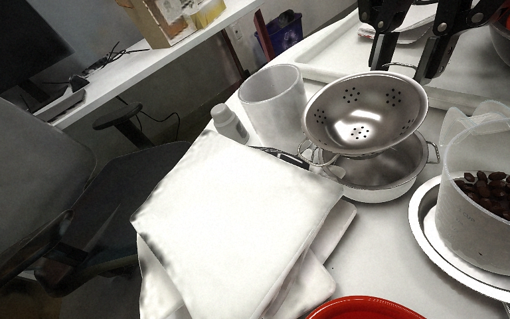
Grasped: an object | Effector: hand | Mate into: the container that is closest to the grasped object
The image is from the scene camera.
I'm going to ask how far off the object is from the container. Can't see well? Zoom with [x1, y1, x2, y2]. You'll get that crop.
[270, 30, 480, 240]
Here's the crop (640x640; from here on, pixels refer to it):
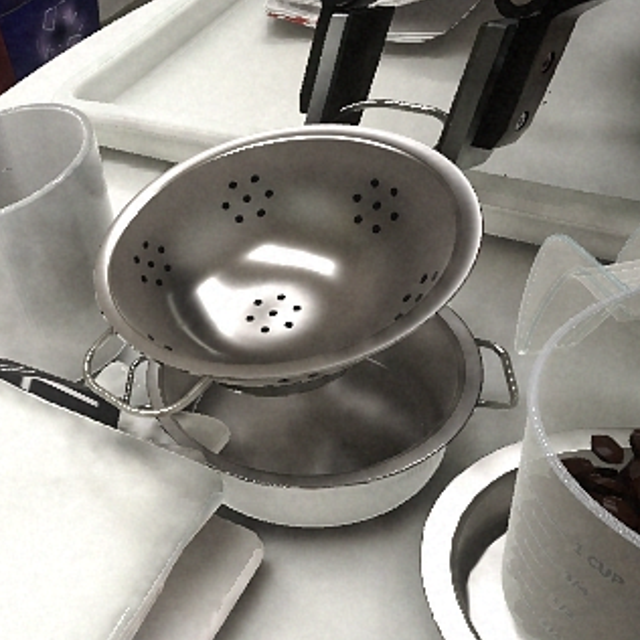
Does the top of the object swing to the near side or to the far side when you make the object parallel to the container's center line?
Far side
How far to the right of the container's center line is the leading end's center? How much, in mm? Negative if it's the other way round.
-6
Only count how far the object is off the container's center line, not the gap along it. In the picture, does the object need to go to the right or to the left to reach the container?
It needs to go to the right.
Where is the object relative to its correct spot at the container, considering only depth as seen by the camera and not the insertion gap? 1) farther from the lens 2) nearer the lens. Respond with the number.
1
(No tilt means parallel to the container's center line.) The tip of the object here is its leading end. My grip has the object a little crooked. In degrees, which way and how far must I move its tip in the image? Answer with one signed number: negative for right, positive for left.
3°
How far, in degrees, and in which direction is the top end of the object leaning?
3° to the left
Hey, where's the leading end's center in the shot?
(274,327)
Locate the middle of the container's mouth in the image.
(297,362)
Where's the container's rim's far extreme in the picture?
(293,273)
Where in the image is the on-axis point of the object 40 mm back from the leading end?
(262,239)
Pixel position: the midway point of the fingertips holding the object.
(387,150)
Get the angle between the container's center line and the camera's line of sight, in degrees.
42 degrees
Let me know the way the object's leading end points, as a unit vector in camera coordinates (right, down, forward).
[0.43, 0.56, 0.71]
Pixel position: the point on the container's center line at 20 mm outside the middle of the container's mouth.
(296,321)
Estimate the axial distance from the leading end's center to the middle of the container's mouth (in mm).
15 mm
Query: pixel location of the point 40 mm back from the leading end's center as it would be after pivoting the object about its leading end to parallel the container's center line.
(269,230)
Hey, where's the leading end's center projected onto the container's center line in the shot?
(296,332)
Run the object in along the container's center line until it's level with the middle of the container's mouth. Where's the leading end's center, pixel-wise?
(276,356)
